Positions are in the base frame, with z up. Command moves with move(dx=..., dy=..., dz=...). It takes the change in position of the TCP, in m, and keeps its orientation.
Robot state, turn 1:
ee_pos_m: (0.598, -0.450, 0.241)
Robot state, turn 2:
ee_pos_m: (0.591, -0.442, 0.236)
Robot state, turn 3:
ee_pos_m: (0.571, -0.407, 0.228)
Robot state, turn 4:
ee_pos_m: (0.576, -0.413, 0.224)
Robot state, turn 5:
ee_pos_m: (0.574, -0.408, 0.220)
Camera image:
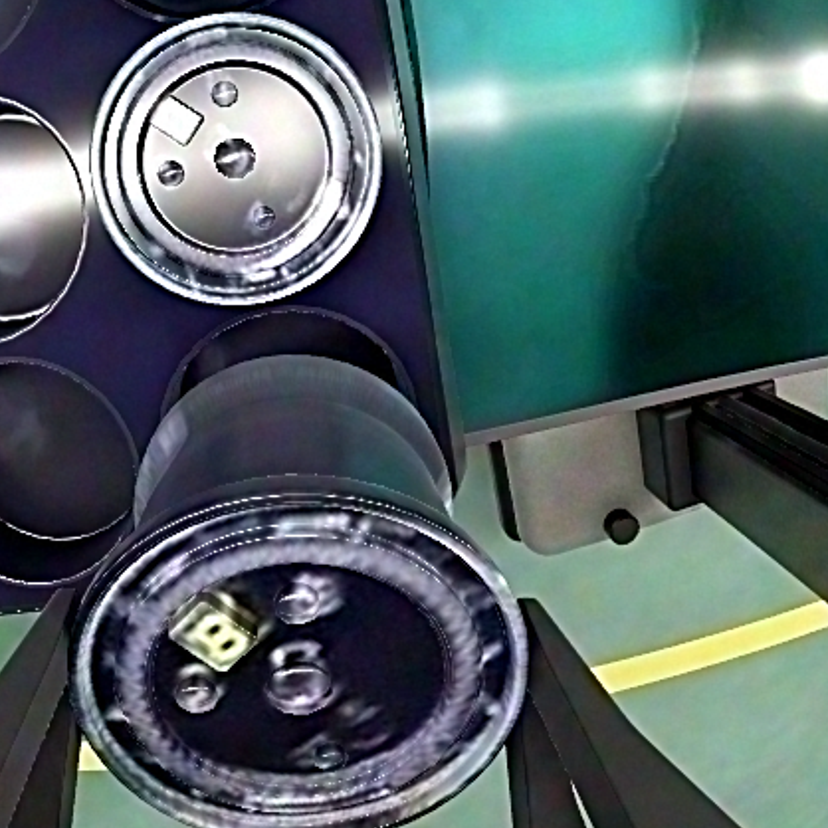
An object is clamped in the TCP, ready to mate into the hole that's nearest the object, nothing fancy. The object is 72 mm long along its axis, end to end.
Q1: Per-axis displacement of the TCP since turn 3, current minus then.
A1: (0.003, -0.001, -0.008)
